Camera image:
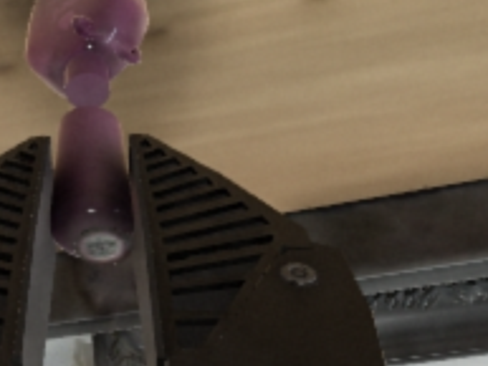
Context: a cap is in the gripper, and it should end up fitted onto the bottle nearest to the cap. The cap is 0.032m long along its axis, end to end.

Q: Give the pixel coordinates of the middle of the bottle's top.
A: (87, 91)

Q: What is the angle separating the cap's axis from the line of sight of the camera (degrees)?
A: 41 deg

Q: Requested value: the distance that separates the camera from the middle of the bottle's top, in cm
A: 18.3 cm

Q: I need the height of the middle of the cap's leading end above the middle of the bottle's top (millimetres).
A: 15 mm

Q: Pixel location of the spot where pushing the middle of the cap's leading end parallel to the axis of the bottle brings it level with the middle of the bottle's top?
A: (88, 92)

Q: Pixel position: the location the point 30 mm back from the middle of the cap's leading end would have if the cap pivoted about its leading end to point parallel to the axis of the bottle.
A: (93, 223)

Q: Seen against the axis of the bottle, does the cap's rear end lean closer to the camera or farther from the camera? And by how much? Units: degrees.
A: farther, 3 deg

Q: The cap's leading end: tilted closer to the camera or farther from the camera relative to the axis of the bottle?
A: closer

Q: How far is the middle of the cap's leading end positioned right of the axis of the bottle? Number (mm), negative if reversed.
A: 0
